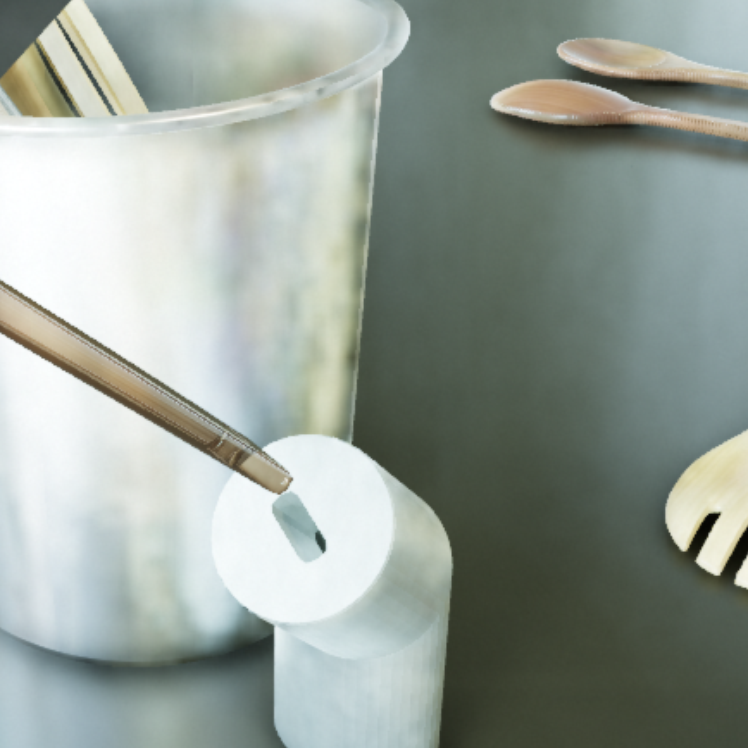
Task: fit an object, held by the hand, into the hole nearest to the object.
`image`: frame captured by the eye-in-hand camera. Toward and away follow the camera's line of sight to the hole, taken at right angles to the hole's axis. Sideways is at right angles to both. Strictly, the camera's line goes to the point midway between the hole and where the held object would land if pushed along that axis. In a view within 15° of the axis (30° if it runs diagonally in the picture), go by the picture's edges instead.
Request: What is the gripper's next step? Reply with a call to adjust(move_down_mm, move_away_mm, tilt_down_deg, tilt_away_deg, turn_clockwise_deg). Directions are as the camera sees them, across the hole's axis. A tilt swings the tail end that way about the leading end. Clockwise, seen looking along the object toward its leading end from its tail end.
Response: adjust(6.2, -9.0, -1, 7, 17)
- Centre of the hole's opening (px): [298, 526]
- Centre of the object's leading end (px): [263, 467]
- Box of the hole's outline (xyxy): [271, 492, 326, 561]
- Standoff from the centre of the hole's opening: 10.0 mm
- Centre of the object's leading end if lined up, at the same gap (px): [278, 513]
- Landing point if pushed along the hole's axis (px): [283, 482]
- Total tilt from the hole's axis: 7°
